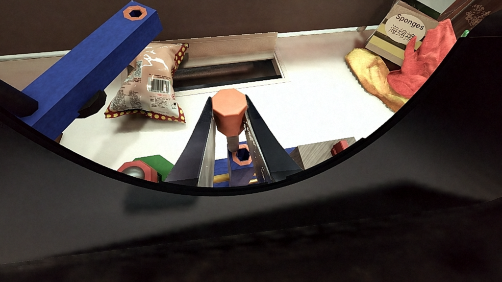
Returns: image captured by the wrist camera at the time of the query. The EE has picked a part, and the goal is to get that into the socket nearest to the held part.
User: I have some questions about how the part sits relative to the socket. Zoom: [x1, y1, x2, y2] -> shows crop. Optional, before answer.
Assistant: [170, 100, 270, 200]
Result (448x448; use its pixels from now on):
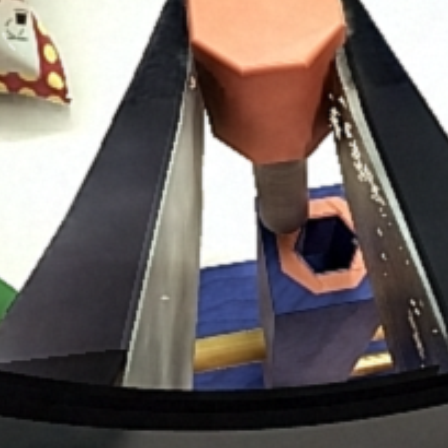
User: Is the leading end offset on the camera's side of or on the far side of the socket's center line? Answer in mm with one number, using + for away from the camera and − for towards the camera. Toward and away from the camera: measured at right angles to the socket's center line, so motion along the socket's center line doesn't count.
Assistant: 3.4
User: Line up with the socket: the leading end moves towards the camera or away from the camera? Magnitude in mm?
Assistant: towards, 3.4 mm
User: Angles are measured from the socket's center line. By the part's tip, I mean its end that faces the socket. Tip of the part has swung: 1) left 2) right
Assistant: 2
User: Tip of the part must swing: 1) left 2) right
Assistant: 1
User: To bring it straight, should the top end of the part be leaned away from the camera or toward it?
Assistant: Lean it 4 degrees toward the camera.
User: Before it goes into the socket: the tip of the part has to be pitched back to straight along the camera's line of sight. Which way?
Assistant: Away from the lens
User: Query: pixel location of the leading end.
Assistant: (285, 221)
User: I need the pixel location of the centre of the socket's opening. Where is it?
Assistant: (327, 243)
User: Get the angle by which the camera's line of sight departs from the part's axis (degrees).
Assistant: 24°
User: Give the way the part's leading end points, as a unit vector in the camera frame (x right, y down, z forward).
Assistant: [-0.05, 0.44, 0.90]
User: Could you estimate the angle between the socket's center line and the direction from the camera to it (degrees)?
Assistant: 18°
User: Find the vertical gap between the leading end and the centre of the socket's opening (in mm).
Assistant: 0.7 mm
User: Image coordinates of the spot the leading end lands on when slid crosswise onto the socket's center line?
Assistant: (327, 242)
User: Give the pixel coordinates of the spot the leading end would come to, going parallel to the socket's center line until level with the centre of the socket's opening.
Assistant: (285, 222)
